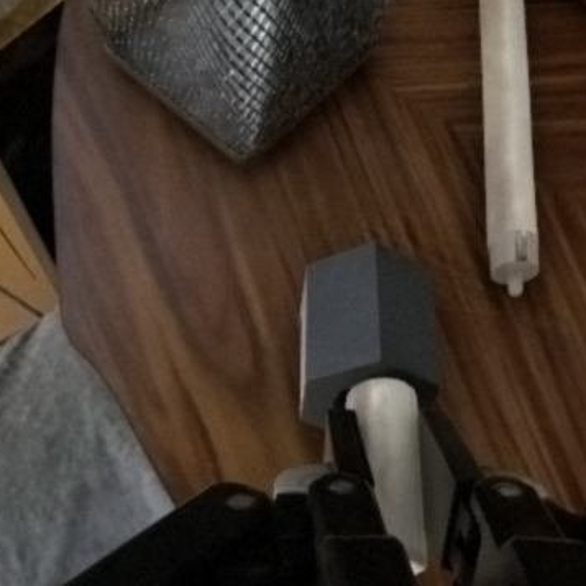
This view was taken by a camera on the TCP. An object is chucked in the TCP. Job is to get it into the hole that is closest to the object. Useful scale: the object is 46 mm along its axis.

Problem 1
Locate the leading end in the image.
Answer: [379, 393]

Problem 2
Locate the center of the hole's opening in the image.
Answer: [367, 404]

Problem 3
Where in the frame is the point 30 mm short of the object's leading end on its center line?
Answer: [384, 504]

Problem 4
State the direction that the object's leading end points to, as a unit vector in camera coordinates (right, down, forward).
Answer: [0.02, -0.92, 0.39]

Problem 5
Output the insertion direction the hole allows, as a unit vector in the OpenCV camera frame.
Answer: [0.04, -0.89, 0.45]

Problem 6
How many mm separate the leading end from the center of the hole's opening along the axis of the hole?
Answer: 2.2 mm

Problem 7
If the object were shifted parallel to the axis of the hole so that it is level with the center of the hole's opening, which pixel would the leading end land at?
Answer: [379, 386]

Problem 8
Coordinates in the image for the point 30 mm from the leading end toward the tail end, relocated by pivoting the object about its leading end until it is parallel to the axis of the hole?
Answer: [384, 501]

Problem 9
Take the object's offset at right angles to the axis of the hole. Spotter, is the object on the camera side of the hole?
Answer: Yes

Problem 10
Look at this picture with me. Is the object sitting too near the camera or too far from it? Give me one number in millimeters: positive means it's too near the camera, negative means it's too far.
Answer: +8.6 mm

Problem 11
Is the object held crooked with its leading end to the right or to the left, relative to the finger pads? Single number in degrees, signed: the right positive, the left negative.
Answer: 0

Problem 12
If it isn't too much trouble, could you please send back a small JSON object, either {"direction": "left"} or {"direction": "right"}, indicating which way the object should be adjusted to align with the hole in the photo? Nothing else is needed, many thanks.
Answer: {"direction": "left"}

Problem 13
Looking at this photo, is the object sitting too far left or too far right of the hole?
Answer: It's sitting too far right.

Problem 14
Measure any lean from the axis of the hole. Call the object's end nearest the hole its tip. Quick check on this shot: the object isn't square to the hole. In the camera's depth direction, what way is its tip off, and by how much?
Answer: Toward the camera, 4°
